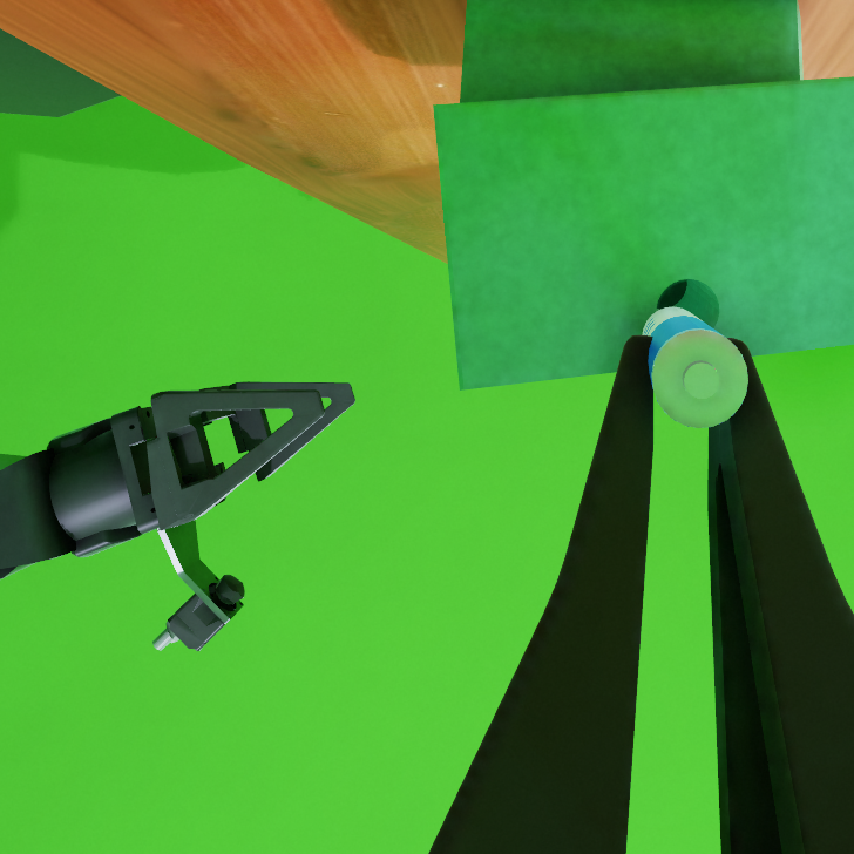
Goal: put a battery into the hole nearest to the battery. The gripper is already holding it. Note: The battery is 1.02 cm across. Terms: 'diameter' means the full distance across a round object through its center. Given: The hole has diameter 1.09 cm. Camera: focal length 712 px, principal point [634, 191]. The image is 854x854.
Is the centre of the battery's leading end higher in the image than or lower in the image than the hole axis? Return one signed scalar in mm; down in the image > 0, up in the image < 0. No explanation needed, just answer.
4.0
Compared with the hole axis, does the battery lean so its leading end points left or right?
right
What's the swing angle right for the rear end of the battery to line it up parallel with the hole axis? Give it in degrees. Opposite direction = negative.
7
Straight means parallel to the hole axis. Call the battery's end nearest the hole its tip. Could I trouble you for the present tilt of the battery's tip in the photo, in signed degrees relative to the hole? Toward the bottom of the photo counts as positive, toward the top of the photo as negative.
+9°
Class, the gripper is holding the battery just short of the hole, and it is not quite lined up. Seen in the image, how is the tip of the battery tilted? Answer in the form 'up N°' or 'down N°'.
down 9°
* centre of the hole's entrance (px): [688, 311]
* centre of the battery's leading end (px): [672, 337]
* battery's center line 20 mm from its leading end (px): [682, 351]
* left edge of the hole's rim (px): [656, 311]
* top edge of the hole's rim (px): [688, 279]
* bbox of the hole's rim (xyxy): [656, 279, 719, 342]
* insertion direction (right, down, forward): [-0.13, -0.05, 0.99]
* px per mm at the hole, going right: 5.8
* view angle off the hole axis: 17 degrees
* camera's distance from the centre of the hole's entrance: 12.4 cm
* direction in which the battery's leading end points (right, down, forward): [-0.01, 0.10, 0.99]
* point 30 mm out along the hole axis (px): [735, 361]
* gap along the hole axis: 1.8 mm
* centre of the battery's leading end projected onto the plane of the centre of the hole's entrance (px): [670, 334]
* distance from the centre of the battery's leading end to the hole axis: 5.0 mm
